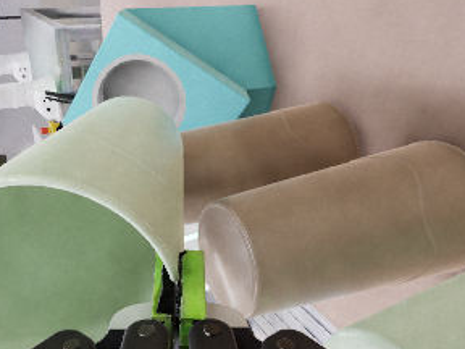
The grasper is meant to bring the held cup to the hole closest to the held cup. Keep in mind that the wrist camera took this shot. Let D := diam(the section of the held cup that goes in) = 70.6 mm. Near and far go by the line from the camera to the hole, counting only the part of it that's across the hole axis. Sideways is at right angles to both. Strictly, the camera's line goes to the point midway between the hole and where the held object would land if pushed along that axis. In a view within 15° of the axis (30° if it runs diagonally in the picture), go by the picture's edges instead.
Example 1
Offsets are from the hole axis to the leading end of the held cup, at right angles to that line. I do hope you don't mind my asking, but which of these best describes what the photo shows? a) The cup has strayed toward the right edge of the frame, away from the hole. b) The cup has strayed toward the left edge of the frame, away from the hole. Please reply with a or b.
a

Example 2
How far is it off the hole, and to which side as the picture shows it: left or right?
5 mm to the right

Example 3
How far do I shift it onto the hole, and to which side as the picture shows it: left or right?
5 mm to the left

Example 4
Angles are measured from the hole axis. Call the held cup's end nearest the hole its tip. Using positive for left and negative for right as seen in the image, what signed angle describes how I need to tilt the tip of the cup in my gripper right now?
4°

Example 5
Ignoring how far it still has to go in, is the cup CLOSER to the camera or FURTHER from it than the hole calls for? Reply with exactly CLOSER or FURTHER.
CLOSER

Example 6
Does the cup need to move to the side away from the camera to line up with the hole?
Yes

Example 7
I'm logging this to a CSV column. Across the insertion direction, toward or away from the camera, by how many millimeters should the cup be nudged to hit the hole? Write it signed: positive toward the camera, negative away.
-4
